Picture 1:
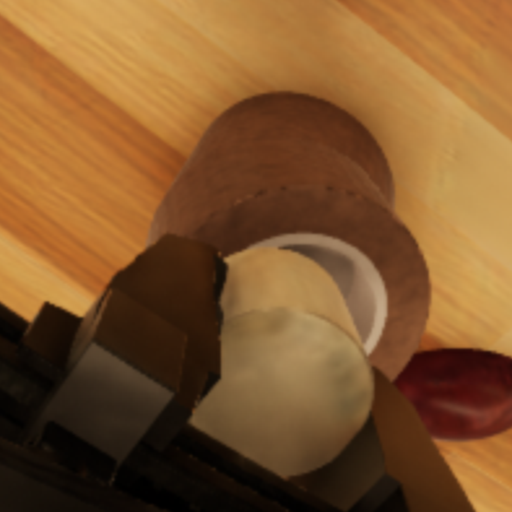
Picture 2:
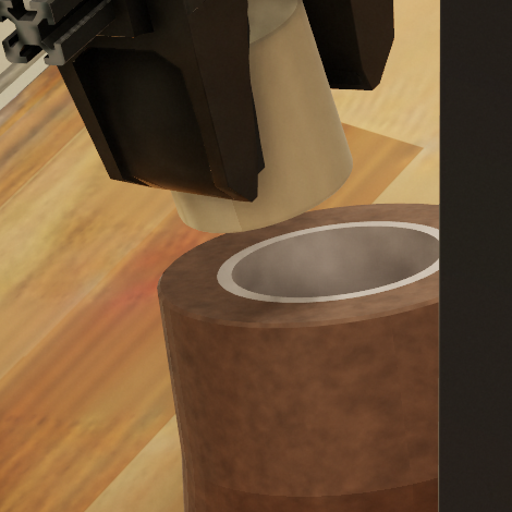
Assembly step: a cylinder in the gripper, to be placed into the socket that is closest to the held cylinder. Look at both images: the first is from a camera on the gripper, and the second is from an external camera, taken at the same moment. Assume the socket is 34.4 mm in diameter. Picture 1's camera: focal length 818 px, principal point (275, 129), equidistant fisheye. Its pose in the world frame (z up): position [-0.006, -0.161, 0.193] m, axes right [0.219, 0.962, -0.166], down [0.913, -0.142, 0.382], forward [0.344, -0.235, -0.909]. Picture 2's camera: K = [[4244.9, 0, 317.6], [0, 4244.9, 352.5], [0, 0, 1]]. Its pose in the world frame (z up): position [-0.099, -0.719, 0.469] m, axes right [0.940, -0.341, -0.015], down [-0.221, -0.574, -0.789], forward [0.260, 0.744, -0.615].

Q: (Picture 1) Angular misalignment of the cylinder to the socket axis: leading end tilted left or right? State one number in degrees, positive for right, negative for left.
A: 3
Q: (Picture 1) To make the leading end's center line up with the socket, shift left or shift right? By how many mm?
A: 5.4 mm right
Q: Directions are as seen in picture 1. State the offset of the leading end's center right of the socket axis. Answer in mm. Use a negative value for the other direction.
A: -5.4
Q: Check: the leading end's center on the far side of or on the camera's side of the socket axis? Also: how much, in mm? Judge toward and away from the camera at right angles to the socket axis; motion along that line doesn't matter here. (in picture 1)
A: 11.9 mm to the camera's side
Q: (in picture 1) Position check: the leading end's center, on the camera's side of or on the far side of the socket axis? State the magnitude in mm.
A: 11.9 mm to the camera's side
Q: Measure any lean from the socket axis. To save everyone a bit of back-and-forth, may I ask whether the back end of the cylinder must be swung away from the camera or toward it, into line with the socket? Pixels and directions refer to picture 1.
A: Away
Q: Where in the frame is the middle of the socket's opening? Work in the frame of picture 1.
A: (294, 319)
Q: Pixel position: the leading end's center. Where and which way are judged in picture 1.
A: (265, 322)
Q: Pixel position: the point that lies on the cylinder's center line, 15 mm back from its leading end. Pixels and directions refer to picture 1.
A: (270, 356)
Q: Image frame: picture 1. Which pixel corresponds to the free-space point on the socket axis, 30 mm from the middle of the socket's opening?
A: (326, 408)
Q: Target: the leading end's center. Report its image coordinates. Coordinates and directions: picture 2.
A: (267, 191)
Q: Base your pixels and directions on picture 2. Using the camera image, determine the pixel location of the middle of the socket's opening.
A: (336, 261)
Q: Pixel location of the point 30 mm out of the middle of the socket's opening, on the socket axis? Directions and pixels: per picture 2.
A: (313, 83)
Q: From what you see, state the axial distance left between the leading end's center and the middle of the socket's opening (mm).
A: 16.0
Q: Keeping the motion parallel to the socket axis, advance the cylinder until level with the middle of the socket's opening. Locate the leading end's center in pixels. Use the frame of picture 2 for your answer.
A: (280, 286)
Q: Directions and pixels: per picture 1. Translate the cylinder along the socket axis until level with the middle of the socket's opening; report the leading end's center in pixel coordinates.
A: (252, 280)
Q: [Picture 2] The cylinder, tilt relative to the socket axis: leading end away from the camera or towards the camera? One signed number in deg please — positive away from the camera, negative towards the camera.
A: 6
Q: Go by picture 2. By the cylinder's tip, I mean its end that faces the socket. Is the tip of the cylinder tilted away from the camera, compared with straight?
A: Yes
